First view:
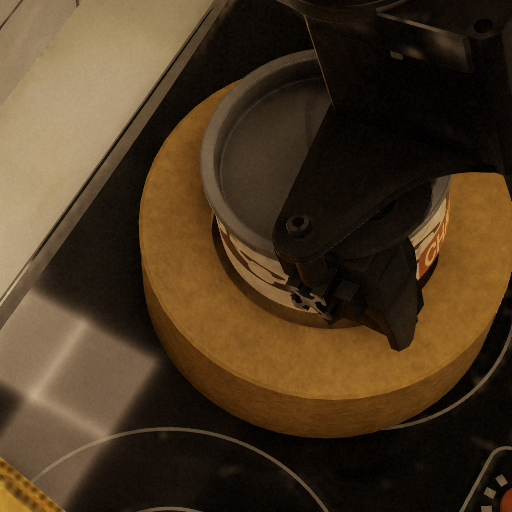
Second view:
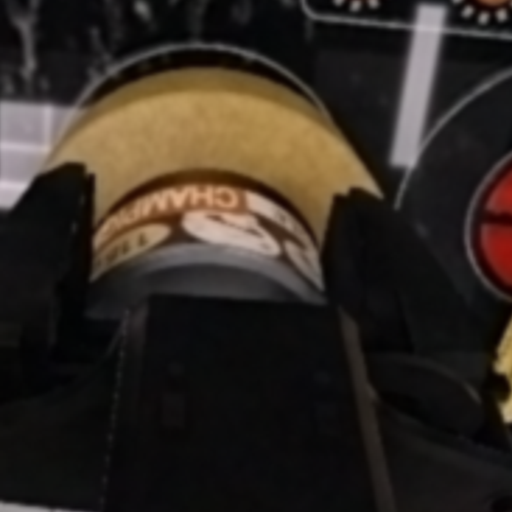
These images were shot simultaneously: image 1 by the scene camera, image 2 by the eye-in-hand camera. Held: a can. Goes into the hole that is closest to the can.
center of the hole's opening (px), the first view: (327, 221)
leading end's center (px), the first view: (333, 211)
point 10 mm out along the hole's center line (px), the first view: (330, 204)
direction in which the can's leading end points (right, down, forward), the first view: [0.10, 0.47, 0.87]
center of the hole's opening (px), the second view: (203, 283)
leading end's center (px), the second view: (200, 290)
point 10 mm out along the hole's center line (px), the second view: (203, 301)
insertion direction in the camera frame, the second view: [0.00, -0.31, 0.95]
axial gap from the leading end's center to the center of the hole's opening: 0.0058 m
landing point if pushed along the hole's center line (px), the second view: (201, 280)
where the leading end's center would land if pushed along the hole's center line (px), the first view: (331, 220)
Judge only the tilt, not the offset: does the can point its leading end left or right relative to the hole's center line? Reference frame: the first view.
right
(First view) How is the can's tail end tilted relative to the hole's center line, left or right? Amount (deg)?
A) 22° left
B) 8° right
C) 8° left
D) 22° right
C
